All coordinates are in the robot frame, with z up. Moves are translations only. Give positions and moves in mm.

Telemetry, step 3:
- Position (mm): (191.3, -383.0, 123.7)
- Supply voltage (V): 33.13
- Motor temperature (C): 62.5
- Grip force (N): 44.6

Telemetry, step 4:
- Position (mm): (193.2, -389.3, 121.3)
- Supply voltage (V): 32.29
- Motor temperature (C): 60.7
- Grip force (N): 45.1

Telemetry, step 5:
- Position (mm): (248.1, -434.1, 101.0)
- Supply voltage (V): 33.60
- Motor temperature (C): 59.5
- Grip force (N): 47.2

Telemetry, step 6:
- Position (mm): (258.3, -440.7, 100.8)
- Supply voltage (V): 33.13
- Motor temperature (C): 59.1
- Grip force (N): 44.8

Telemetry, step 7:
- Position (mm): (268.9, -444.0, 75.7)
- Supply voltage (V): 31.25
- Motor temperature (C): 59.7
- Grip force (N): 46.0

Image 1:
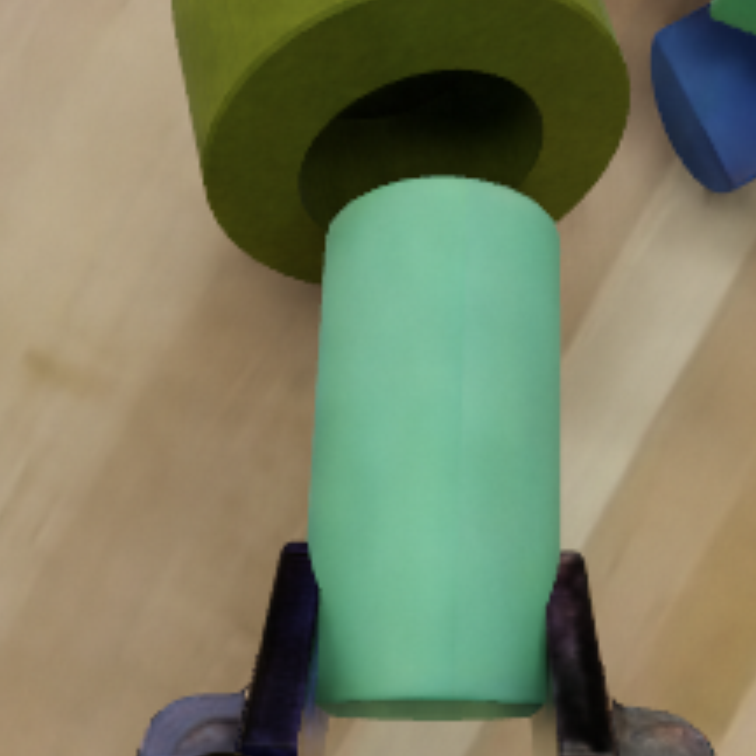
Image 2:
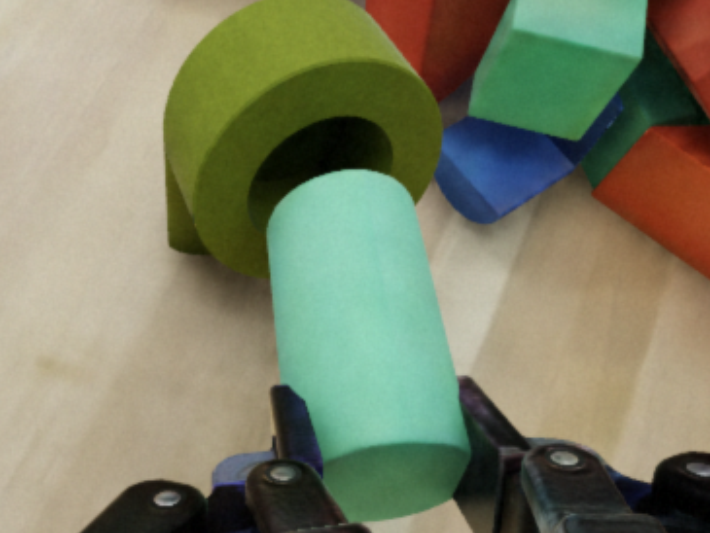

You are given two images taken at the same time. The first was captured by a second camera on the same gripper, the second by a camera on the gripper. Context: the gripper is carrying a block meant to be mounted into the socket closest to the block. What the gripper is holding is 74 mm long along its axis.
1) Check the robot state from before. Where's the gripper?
(268.9, -444.0, 75.7)
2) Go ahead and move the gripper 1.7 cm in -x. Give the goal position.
(251.9, -444.0, 75.7)
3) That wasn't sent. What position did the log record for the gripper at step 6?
(258.3, -440.7, 100.8)
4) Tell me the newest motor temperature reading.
59.7 C
